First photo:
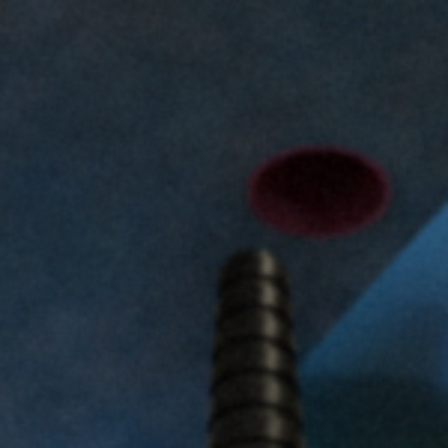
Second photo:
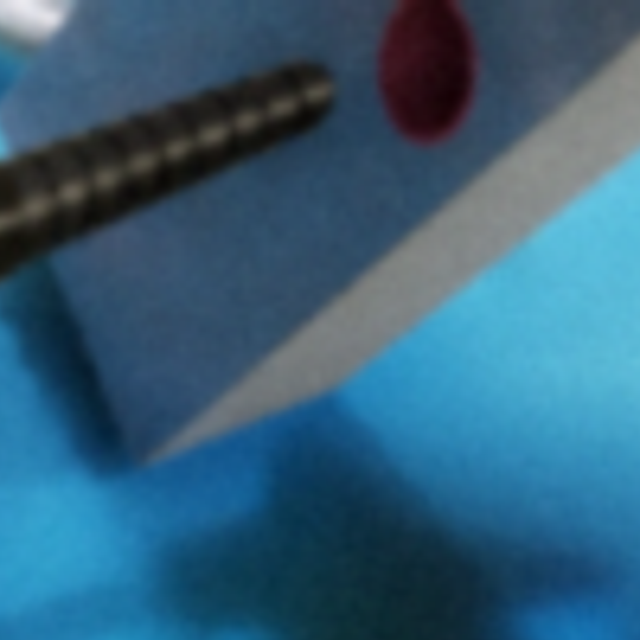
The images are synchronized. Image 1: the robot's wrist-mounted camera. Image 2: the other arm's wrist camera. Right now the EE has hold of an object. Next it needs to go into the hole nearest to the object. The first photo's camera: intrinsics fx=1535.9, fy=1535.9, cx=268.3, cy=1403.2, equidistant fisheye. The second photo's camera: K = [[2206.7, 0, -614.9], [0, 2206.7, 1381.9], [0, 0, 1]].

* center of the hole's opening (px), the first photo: (318, 193)
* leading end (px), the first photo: (252, 265)
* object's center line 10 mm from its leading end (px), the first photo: (253, 343)
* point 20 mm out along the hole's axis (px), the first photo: (323, 346)
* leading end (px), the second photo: (317, 90)
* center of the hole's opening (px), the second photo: (426, 69)
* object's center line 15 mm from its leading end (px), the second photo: (184, 143)
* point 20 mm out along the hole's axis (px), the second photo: (245, 138)
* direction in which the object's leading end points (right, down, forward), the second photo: [0.90, -0.42, 0.13]
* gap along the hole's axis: 6.4 mm
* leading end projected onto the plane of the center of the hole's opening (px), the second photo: (373, 69)
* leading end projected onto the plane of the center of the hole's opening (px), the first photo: (252, 219)
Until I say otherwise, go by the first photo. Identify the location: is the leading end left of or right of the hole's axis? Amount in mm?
6.1 mm left
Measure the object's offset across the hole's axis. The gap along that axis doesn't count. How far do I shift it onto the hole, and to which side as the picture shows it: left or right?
6.1 mm to the right
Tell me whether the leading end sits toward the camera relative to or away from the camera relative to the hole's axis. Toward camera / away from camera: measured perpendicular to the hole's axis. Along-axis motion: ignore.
away
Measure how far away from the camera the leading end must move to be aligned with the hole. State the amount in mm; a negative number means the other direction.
-3.7
